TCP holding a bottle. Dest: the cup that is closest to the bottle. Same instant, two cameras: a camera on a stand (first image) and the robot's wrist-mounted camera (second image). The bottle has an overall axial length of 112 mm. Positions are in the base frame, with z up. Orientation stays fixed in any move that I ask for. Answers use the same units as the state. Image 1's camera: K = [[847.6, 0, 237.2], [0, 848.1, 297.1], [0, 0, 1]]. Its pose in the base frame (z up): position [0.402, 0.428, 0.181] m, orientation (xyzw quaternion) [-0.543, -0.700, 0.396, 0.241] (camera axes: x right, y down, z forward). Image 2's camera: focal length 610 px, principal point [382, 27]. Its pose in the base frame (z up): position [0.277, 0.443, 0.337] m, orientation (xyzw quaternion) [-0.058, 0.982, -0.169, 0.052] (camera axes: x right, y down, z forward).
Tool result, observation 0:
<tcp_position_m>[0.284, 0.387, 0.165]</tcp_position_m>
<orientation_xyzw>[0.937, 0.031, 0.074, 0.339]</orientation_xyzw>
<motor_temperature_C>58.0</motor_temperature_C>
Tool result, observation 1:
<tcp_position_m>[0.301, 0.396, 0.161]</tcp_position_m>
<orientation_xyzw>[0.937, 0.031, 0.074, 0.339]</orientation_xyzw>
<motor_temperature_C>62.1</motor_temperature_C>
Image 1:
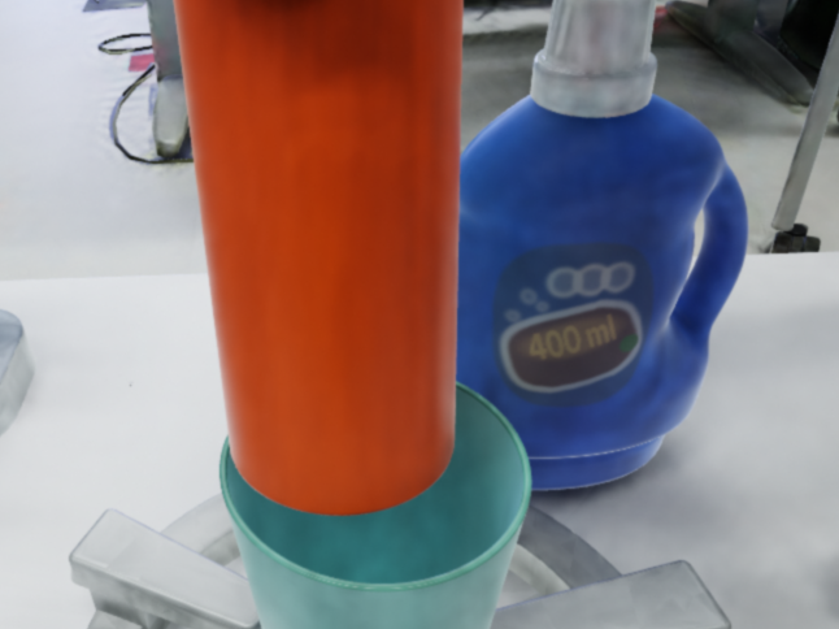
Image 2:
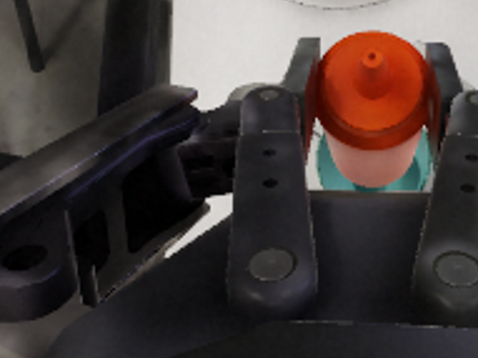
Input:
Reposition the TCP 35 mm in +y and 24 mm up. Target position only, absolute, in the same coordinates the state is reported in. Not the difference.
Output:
[0.301, 0.431, 0.185]
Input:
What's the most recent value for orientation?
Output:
[0.937, 0.031, 0.074, 0.339]
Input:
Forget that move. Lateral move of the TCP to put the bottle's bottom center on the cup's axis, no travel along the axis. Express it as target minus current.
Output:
[0.000, 0.005, 0.000]
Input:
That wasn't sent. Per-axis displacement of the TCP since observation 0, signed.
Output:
[0.017, 0.009, -0.004]
